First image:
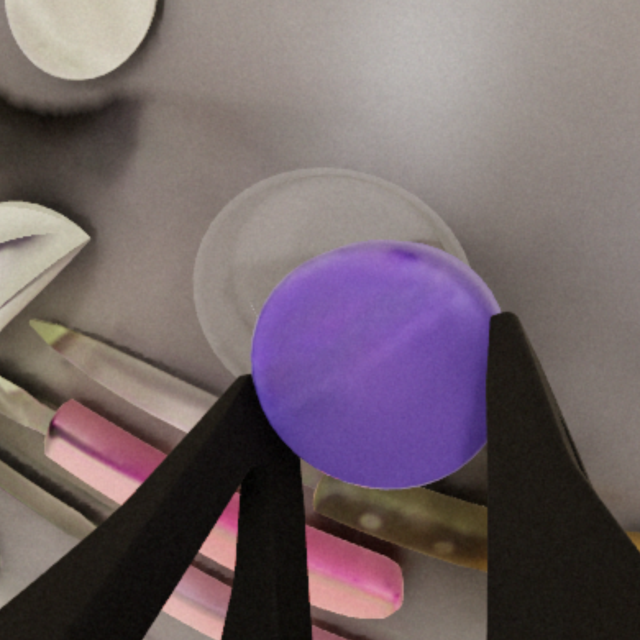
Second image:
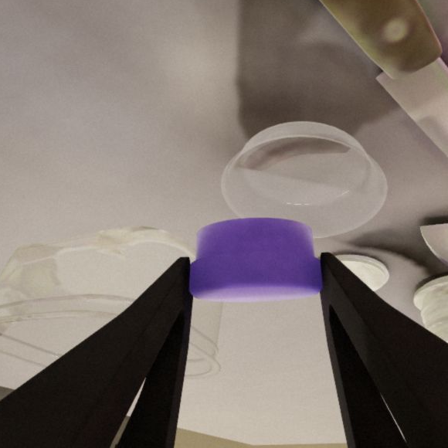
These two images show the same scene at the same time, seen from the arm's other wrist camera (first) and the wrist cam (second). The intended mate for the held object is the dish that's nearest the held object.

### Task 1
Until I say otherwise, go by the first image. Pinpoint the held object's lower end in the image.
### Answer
(400, 343)

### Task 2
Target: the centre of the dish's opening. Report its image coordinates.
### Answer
(330, 305)

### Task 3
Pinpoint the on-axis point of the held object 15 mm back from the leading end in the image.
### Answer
(375, 371)

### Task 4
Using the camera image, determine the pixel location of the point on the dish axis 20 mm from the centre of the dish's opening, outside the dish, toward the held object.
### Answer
(316, 355)

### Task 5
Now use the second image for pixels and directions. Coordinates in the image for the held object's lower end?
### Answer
(254, 234)

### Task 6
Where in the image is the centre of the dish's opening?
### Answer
(301, 193)

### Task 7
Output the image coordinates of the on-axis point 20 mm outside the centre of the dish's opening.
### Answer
(300, 241)

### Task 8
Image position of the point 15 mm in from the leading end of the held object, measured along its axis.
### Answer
(255, 282)

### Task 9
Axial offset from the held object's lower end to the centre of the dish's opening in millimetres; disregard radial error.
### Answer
20.3 mm

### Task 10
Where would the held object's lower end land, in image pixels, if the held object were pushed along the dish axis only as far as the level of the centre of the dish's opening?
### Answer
(260, 186)

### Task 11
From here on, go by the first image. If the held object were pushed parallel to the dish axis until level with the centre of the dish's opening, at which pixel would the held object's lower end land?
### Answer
(403, 293)

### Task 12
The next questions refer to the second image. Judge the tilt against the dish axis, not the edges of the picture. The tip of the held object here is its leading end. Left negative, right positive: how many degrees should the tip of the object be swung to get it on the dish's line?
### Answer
7.4°

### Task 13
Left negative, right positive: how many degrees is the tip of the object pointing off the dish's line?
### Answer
-7.4°

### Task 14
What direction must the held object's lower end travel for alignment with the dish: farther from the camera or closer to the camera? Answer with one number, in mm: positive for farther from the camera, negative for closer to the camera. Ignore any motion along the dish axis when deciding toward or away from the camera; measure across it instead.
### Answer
2.2

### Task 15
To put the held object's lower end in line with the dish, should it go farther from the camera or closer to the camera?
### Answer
farther

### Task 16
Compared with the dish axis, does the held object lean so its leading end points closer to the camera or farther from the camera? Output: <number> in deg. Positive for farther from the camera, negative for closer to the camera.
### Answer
-17.1

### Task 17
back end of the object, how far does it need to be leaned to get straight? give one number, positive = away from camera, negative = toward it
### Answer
-17.1°
